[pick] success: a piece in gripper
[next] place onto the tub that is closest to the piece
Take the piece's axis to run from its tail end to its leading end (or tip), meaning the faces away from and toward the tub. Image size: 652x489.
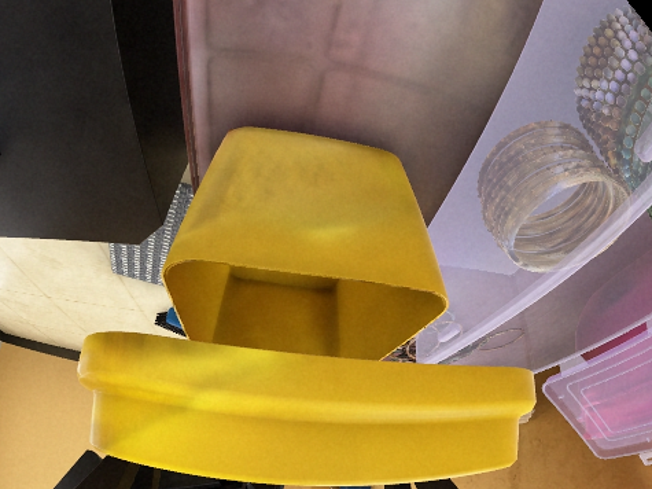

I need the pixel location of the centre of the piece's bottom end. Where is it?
(287, 419)
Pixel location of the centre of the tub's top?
(286, 352)
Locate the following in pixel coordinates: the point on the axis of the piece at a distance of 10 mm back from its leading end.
(285, 448)
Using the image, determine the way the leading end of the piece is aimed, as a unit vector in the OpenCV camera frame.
[0.08, -0.86, 0.50]
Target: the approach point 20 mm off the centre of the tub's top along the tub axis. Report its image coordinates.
(282, 399)
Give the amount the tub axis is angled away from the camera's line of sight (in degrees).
72
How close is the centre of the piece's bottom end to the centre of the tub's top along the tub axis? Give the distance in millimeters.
30 mm
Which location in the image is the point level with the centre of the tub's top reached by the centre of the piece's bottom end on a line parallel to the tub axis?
(293, 336)
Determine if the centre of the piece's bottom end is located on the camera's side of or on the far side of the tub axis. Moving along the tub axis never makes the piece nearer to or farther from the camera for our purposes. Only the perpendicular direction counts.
camera's side
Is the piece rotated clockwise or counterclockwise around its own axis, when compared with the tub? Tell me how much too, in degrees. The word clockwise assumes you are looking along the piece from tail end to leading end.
1° clockwise
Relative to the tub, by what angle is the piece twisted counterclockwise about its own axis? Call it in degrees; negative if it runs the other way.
-1
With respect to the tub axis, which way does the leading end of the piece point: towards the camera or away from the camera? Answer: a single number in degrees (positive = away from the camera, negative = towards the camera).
2
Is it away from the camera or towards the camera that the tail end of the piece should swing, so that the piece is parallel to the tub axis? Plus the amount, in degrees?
2° away
